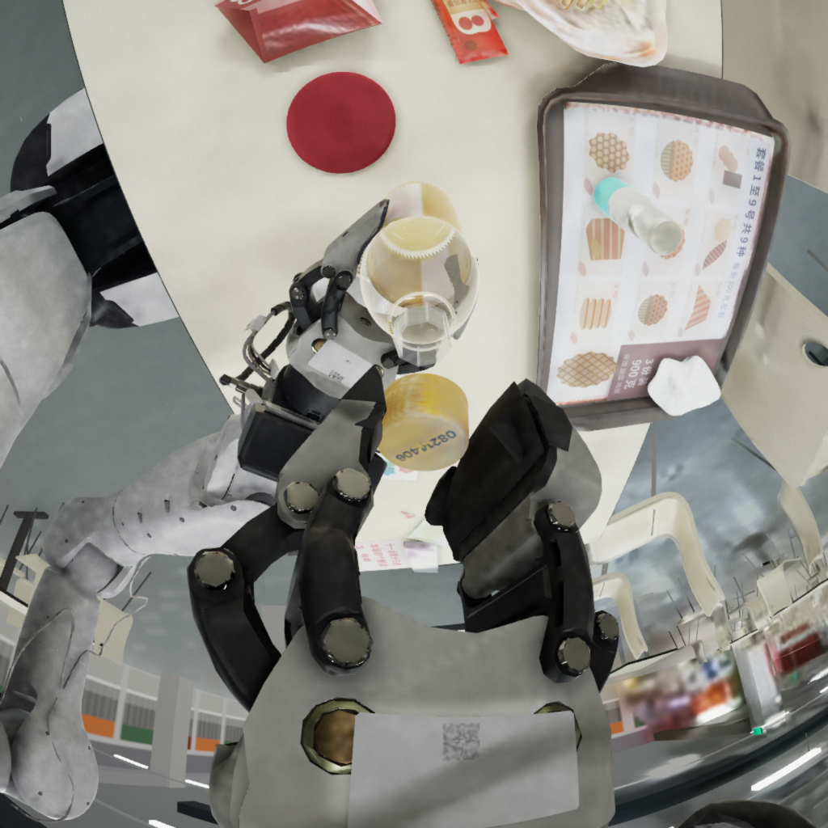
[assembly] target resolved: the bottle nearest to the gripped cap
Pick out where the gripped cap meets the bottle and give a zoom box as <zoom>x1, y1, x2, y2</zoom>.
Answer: <zoom>300, 230, 540, 470</zoom>
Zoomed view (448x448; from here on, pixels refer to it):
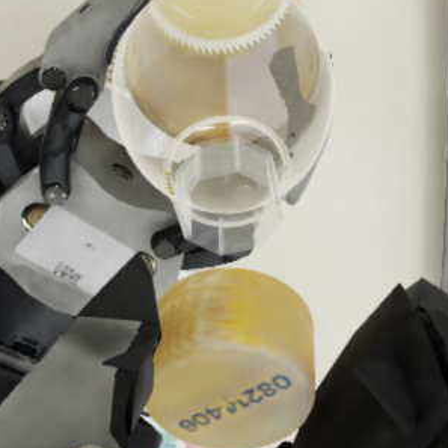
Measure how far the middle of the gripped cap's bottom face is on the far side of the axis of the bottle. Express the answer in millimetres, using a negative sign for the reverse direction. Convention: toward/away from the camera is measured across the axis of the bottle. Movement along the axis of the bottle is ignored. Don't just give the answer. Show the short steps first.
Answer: Leading end at (231, 328), bottle at (229, 213)
Gap along the axis ≈ 38.0 mm
Pushed straight on, it lands at (224, 203)
Its miss has a component of 10.3 px nearer to the camera
Scale that way ≈ 3.77 px/mm
Offset = 10.3 / 3.77 = 2.7 mm
Answer: -2.7
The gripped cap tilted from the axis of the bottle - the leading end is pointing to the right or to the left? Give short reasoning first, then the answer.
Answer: Leading end at (231, 328)
10 mm back along its center line: (229, 370)
If it were straight, that would be at (233, 370)
The difference has a component of 4.1 px to the left
At about 5.96 px/mm, that's 4.1 / 5.96 = 0.7 mm
Its tail end leans asin(0.7 / 10) = 4° that way, so its leading end points to the right
Answer: right
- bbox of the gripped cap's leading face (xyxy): [149, 265, 313, 382]
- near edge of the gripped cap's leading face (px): (227, 265)
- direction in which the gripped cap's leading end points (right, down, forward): [0.05, -0.72, 0.69]
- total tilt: 4°
